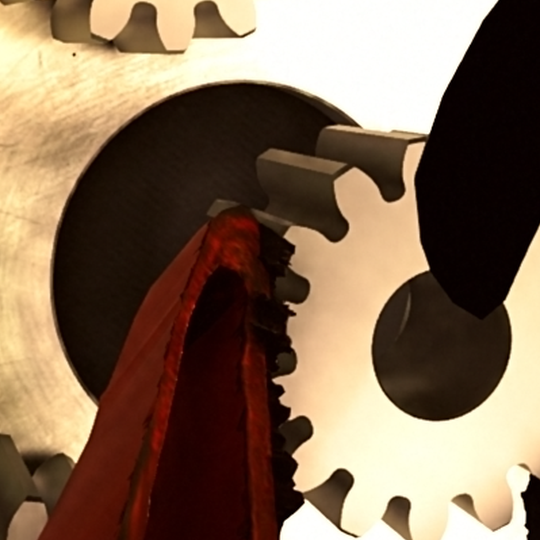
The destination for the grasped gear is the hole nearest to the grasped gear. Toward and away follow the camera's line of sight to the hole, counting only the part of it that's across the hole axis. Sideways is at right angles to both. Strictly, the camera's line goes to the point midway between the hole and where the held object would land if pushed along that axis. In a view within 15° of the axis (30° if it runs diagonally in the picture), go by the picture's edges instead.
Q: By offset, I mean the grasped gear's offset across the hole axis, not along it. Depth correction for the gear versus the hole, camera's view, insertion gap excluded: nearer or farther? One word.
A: nearer
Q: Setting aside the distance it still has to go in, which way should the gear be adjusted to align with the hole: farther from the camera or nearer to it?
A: Nearer
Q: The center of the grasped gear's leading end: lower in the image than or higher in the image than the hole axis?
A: higher
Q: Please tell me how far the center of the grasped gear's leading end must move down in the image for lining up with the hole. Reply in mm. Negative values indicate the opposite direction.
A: +2.8
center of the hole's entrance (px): (242, 271)
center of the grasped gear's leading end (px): (351, 301)
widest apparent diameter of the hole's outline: 381 px
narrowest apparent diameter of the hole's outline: 352 px
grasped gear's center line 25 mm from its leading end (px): (442, 344)
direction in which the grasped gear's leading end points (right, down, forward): [-0.33, -0.05, 0.94]
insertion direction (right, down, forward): [-0.34, -0.06, 0.94]
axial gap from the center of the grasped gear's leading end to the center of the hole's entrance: 22.0 mm
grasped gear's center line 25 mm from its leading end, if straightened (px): (445, 346)
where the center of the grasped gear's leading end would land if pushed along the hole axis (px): (288, 271)
